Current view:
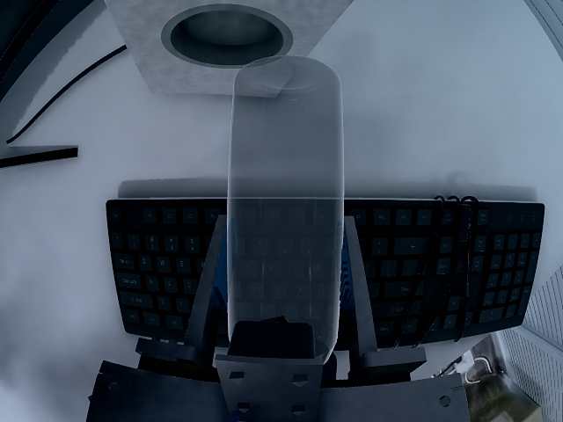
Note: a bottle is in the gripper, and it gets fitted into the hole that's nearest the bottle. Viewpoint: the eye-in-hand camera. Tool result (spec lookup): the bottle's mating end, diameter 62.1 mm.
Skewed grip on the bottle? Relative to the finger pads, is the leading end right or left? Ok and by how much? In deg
Right, 1°

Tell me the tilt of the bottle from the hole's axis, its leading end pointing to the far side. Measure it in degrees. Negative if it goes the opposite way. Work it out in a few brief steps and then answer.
If it were straight, the bottle would be seen about 67° from end-on
It's seen about 64° from end-on
Its tail end leans 67 - 64 = 3° to the near side, so its leading end points to the far side
=> 3

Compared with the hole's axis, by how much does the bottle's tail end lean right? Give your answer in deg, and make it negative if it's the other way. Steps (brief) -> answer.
Leading end at [287, 77]
50 mm back along its center line: [286, 159]
If it were straight, that would be at [286, 160]
The difference has a component of 0.3 px left
At about 1.8 px/mm, that's 0.3 / 1.8 = 0.2 mm
Its tail end leans asin(0.2 / 50) = 0° that way
=> 0

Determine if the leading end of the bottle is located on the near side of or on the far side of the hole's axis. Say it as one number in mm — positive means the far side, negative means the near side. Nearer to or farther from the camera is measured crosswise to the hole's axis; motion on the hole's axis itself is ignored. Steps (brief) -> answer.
Leading end at [287, 77], hole at [226, 42]
Gap along the axis ≈ 16.3 mm
Pushed straight in, it lands at [288, 53]
Its miss has a component of 9.7 px to the far side
Scale that way ≈ 0.8 px/mm
Offset = 9.7 / 0.8 = 12.1 mm
=> 12.1

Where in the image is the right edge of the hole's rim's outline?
[283, 43]

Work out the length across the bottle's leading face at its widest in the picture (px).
99 px

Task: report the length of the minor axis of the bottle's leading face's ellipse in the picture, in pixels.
43 px

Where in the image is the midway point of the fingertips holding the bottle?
[285, 229]

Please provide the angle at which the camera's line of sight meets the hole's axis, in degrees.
60°

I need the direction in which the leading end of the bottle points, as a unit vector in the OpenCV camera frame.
[0.02, -1.00, -0.01]

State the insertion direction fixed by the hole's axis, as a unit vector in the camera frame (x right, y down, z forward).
[0.02, -1.00, -0.06]
